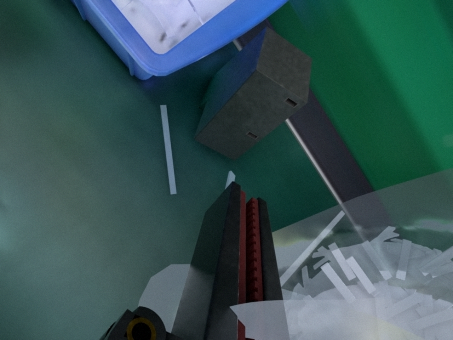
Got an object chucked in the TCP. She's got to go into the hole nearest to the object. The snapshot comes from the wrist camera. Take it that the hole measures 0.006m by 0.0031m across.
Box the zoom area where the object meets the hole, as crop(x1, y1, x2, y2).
crop(190, 120, 290, 220)
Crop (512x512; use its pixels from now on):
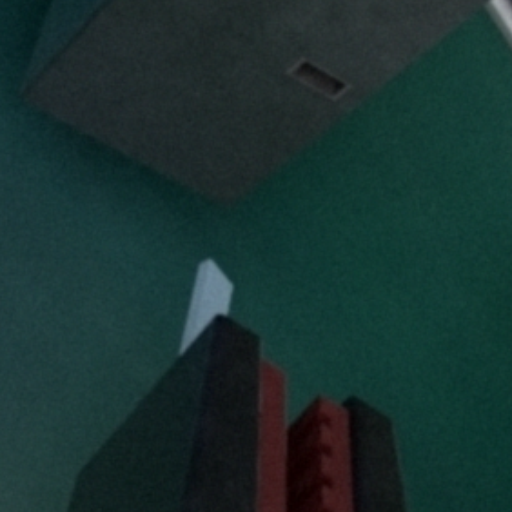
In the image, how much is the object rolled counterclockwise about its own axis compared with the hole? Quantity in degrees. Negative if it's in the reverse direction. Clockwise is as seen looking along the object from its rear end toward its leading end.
-21
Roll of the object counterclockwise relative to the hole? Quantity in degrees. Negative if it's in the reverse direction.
-21
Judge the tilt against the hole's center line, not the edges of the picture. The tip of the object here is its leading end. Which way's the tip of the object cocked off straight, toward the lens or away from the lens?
Away
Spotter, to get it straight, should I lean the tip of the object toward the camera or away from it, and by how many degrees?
Toward the camera, 17°
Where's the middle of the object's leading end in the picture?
(216, 274)
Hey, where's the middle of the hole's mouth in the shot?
(319, 79)
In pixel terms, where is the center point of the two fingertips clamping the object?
(230, 473)
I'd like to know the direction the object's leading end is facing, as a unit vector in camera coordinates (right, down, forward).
[0.15, -0.64, 0.76]
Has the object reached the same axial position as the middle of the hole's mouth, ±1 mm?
No
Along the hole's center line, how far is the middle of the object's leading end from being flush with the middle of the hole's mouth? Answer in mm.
29.5 mm
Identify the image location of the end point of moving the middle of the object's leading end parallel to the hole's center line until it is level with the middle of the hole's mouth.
(267, 68)
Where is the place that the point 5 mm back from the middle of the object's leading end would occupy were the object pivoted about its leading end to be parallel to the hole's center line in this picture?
(206, 313)
